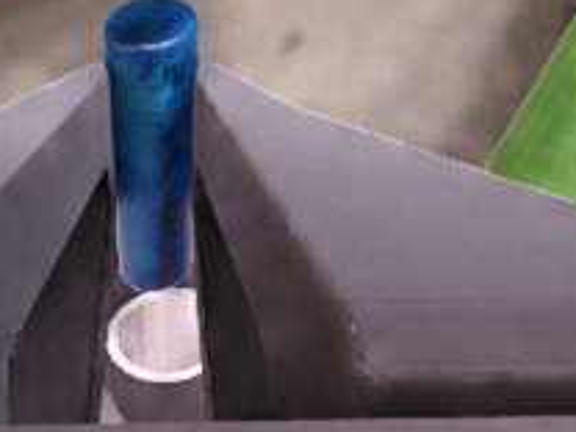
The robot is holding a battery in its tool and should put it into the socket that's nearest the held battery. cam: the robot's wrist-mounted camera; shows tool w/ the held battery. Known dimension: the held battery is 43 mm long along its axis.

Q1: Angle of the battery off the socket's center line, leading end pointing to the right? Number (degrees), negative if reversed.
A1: 0

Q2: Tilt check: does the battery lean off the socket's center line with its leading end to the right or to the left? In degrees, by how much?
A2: 0 degrees

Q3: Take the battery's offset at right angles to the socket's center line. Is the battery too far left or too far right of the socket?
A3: left

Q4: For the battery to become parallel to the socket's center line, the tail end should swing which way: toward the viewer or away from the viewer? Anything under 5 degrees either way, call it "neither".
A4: away

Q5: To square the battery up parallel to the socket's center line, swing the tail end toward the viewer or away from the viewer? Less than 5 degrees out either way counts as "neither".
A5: away

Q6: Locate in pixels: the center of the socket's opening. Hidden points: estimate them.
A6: (169, 332)

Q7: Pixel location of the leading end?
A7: (156, 266)

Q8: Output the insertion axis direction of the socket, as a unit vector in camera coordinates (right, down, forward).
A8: [0.00, 0.82, 0.58]

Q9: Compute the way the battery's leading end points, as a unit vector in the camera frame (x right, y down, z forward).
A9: [-0.01, 0.71, 0.70]

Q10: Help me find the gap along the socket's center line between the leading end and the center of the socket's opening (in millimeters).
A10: 14

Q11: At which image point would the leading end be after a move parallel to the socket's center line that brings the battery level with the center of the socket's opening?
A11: (158, 334)
